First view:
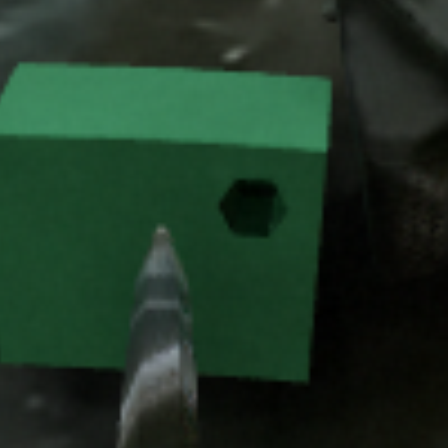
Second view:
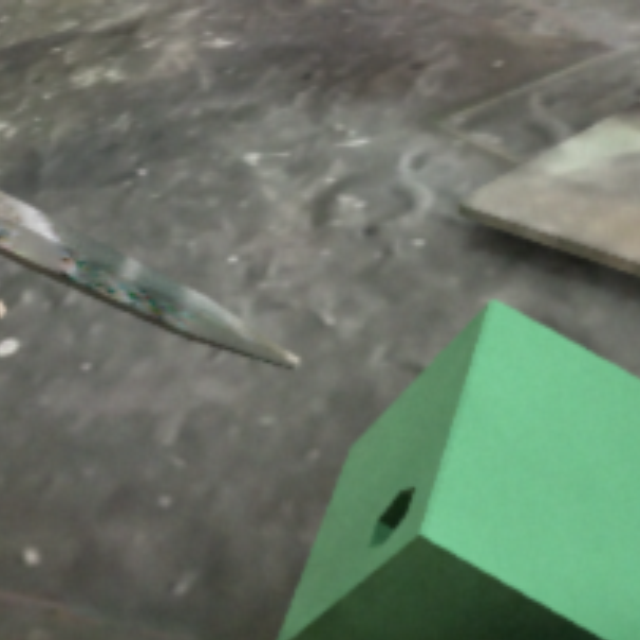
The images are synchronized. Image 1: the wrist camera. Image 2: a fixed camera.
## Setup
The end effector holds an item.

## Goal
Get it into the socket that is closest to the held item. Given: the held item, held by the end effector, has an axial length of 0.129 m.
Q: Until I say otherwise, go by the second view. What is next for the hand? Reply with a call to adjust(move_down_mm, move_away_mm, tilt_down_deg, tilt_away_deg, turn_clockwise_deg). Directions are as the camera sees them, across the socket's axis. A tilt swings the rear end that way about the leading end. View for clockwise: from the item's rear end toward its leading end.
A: adjust(8.8, -3.3, -4, 4, 0)
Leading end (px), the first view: (161, 231)
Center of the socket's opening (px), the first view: (253, 208)
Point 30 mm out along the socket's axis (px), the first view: (236, 333)
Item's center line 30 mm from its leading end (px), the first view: (162, 378)
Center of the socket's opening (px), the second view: (391, 517)
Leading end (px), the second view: (296, 365)
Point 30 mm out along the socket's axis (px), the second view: (141, 375)
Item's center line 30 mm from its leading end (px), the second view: (42, 245)
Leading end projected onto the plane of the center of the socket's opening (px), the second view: (431, 441)
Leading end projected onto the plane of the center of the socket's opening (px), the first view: (176, 171)
